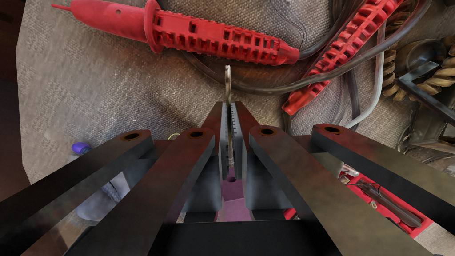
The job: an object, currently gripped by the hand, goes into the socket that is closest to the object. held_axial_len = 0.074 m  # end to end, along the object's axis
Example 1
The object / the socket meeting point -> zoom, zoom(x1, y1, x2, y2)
zoom(180, 110, 280, 210)
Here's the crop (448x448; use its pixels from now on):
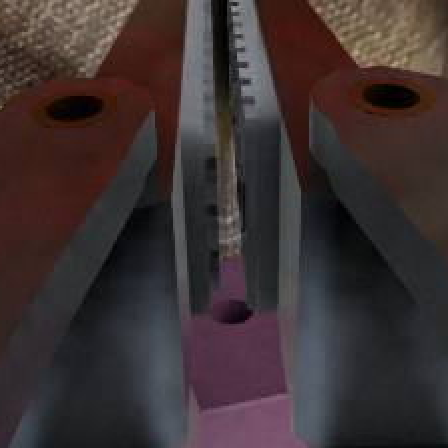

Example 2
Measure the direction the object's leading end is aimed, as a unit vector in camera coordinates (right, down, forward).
[0.03, 0.96, 0.26]

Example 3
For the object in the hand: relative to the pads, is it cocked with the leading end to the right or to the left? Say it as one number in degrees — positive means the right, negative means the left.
0

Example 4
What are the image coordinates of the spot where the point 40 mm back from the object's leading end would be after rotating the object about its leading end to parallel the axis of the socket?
(220, 18)

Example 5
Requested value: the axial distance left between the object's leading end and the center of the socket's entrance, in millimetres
20.4 mm

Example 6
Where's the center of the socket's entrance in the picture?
(231, 311)

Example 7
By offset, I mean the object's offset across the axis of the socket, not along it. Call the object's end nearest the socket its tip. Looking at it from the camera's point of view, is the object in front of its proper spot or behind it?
front

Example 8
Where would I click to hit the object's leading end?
(225, 238)

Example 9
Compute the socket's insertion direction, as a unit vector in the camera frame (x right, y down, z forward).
[0.03, 0.97, 0.23]

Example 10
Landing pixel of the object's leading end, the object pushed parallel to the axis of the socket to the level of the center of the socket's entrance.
(228, 337)
